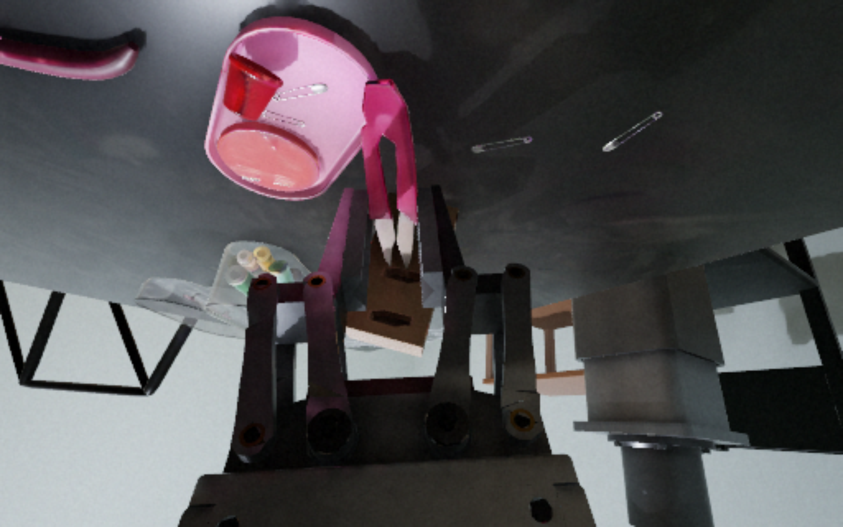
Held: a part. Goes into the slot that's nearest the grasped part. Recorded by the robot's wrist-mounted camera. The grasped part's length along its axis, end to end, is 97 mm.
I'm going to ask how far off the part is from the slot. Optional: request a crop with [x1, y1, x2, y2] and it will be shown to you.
[300, 160, 470, 330]
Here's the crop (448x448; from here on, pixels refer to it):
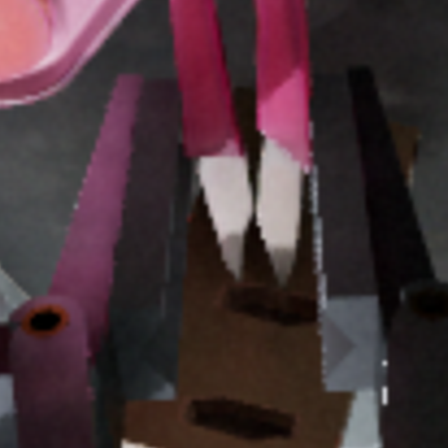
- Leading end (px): (262, 288)
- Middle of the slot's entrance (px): (274, 305)
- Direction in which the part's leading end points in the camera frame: [0.03, 0.77, 0.64]
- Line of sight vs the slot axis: 22°
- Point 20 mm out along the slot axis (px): (271, 266)
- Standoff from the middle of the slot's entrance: 5 mm
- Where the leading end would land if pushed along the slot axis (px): (263, 298)

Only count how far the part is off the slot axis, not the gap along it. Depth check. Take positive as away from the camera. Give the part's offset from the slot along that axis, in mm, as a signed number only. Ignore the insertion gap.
+2

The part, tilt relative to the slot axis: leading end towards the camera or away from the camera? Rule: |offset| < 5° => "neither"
Towards

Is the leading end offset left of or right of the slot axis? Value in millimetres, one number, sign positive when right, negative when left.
-2

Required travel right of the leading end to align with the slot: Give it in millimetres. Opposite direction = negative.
2

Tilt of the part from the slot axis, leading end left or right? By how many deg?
0°
